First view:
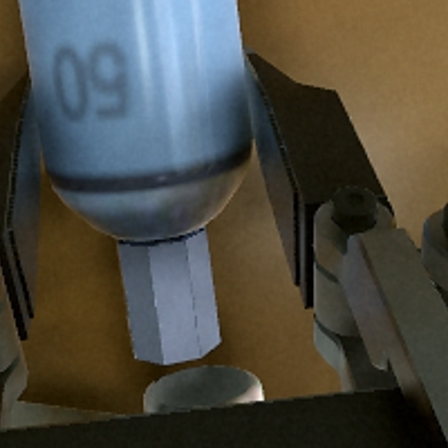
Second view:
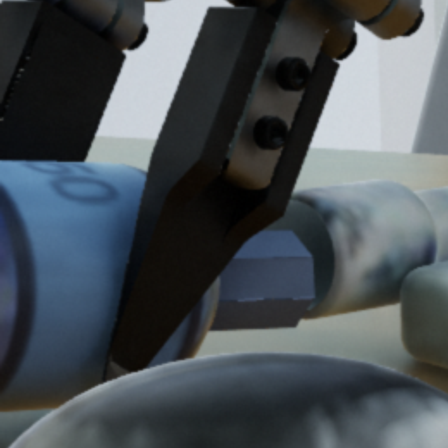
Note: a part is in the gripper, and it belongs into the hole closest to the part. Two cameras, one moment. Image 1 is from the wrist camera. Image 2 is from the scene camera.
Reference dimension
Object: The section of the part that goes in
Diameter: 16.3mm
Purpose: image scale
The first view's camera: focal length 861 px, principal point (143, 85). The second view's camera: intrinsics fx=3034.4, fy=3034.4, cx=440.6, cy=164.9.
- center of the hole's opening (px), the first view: (201, 385)
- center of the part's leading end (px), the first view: (175, 342)
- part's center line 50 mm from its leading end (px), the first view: (139, 84)
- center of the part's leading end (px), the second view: (279, 279)
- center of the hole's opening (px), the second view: (295, 256)
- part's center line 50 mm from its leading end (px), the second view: (51, 285)
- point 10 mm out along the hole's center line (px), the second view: (252, 262)
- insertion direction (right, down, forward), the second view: [0.68, -0.09, 0.73]
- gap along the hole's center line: 7.6 mm
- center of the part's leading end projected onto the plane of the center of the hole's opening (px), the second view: (311, 274)
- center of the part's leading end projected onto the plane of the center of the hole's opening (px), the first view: (180, 382)
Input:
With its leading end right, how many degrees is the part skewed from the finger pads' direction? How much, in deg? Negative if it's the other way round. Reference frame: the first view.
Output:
1
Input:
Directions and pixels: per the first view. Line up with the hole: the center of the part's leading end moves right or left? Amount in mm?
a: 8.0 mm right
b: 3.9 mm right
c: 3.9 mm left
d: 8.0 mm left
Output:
b
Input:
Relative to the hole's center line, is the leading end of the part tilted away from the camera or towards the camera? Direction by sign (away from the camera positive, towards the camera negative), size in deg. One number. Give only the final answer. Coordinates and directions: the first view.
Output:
6
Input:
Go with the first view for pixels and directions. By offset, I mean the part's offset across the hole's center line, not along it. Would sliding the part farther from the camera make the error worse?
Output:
Yes
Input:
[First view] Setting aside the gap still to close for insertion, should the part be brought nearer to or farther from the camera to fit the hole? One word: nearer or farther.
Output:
nearer
